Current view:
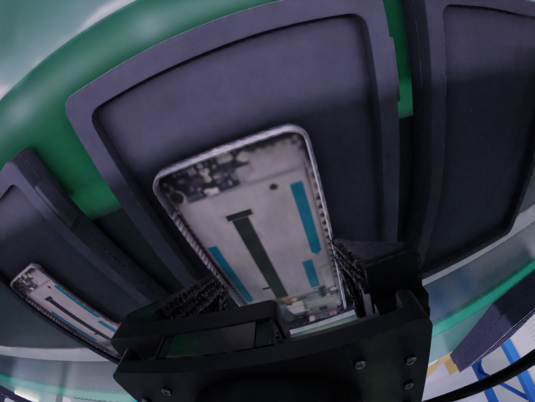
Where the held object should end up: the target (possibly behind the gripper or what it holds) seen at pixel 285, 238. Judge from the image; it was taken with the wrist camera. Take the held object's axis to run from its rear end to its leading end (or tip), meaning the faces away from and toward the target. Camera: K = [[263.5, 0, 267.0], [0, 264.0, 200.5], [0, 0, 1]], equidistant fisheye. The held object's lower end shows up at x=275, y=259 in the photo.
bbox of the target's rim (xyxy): [82, 10, 381, 336]
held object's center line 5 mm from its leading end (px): x=275, y=266
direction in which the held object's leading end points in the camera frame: [-0.08, -0.60, 0.80]
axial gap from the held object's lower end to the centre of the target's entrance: 6 mm
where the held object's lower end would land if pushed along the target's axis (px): x=273, y=252
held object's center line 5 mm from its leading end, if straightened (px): x=276, y=265

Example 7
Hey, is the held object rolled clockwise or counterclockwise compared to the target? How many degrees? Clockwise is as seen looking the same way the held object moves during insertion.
counterclockwise, 2°

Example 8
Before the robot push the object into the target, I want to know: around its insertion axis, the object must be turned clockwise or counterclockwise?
Clockwise

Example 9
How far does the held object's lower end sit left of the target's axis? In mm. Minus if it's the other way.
9

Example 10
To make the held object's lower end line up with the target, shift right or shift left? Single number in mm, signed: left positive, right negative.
-9

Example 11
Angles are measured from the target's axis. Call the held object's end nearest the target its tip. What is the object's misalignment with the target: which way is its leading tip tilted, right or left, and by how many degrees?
Right, 4 degrees

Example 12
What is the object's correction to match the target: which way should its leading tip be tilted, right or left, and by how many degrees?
Left, 4 degrees

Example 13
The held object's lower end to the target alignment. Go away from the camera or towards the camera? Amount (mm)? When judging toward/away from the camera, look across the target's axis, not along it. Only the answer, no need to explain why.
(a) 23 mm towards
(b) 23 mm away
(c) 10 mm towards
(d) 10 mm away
c

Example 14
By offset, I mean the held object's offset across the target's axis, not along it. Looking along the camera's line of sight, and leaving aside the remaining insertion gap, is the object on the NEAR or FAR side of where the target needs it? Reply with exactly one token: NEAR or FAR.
FAR
